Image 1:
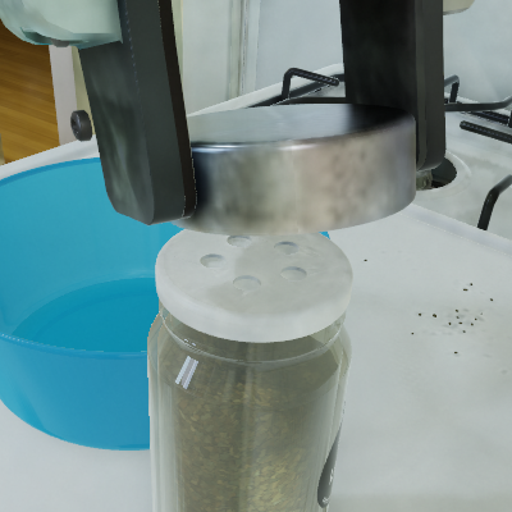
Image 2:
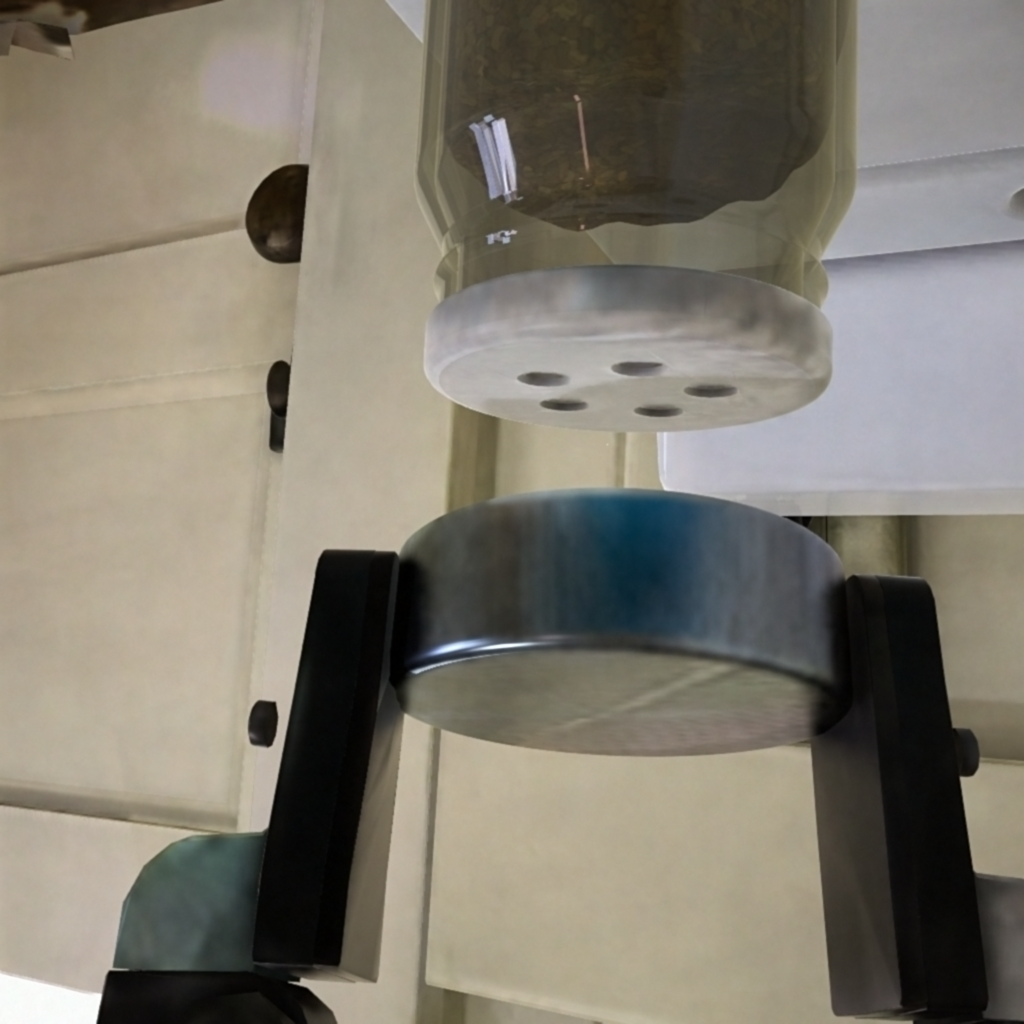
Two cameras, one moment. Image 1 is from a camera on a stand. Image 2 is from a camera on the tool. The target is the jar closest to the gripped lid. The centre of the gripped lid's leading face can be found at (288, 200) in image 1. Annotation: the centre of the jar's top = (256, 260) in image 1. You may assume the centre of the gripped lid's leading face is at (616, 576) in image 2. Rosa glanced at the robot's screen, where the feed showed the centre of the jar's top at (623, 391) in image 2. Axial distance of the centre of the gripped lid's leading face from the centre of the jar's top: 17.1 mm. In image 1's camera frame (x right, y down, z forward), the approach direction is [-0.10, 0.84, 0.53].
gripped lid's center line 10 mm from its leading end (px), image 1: (284, 143)
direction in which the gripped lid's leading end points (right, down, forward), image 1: [0.05, 0.94, 0.34]
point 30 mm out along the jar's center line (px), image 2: (611, 708)
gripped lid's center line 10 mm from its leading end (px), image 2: (613, 672)
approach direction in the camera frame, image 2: [0.05, -0.99, 0.14]
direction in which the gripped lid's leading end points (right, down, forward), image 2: [0.06, -0.92, 0.40]
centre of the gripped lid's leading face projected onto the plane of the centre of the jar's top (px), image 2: (622, 413)
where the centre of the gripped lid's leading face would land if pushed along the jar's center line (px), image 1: (281, 281)

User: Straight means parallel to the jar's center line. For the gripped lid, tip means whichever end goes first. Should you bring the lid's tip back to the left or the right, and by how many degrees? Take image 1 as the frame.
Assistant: The left, 8.5°

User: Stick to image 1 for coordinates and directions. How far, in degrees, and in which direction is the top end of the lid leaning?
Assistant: 8.5° to the left

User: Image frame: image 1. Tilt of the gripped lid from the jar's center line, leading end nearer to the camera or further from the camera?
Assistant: nearer

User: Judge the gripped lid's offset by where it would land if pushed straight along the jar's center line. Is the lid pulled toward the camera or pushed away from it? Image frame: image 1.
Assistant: pulled

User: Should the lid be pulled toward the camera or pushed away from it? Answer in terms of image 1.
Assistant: pushed

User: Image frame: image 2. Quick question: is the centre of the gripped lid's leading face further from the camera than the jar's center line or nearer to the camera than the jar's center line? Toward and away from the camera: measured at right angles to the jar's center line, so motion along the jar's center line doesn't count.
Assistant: further
